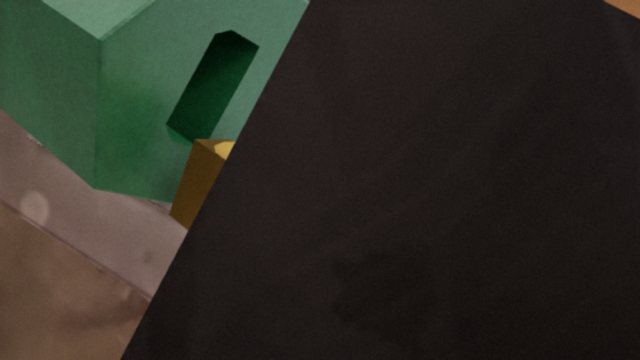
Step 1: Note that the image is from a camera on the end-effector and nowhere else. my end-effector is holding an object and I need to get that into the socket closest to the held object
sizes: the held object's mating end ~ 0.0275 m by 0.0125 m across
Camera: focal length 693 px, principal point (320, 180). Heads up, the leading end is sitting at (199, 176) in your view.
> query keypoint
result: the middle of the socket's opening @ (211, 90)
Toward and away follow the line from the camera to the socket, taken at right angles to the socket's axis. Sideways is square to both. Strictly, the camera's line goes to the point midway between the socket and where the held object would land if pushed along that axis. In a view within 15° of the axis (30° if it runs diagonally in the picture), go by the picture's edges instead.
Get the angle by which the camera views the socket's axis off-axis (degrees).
50

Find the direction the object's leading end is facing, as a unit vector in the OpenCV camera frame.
[-0.72, -0.48, 0.51]

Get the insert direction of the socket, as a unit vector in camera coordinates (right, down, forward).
[-0.73, -0.49, 0.48]

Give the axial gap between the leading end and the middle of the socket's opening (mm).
11.8

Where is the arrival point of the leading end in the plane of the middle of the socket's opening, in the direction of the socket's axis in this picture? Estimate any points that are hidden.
(171, 155)

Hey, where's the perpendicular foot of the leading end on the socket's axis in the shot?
(240, 109)

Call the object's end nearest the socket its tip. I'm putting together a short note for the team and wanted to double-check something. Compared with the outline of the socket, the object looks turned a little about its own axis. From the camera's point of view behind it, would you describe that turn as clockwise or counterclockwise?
Counterclockwise

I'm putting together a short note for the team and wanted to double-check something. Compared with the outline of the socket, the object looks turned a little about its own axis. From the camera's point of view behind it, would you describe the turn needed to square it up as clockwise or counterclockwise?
Clockwise

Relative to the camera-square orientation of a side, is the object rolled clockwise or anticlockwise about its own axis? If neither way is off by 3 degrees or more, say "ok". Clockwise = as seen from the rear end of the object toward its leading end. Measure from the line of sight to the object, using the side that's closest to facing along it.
Anticlockwise

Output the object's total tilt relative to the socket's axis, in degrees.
2
